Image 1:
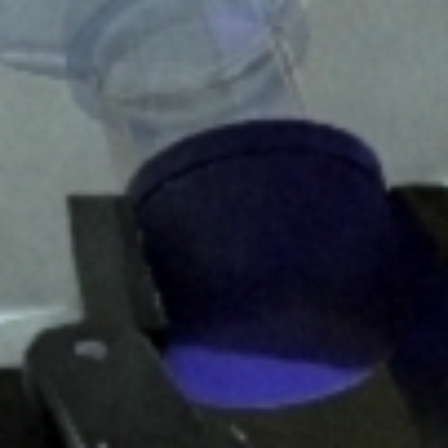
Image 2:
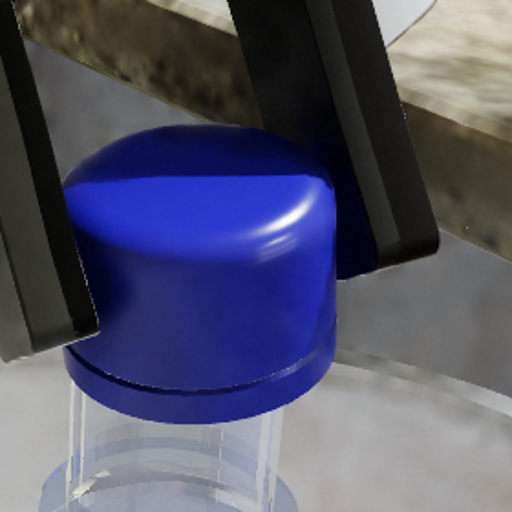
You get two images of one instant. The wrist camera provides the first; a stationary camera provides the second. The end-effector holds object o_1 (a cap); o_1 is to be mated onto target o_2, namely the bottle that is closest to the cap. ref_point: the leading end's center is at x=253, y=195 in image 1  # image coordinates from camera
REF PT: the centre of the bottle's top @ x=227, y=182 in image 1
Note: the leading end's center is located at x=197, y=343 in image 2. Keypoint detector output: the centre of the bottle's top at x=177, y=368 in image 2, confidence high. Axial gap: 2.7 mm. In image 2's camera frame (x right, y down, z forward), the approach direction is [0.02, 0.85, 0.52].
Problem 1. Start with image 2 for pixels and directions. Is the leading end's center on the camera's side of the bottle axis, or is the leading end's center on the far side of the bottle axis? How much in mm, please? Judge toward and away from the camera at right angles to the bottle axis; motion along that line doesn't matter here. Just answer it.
1.5 mm to the far side
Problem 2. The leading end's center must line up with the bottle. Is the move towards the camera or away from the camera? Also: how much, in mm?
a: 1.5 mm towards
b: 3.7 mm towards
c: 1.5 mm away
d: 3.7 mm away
a
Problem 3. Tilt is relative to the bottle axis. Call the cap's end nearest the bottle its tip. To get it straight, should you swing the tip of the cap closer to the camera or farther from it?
closer
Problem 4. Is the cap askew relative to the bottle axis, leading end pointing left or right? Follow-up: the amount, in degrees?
5.1° right
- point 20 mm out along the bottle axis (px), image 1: x=268, y=324
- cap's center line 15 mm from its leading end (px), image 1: x=269, y=305
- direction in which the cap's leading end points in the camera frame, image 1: [-0.05, -0.83, 0.55]
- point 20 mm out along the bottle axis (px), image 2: x=187, y=213
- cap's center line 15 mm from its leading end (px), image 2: x=193, y=232
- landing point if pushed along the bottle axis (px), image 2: x=196, y=363
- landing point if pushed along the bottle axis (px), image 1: x=247, y=177
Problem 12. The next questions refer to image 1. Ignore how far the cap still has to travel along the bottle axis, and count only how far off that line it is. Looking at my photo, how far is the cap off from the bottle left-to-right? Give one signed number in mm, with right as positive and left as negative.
+2.6 mm
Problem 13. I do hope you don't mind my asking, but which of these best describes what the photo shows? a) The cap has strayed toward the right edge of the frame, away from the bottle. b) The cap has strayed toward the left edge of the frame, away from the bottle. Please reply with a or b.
a
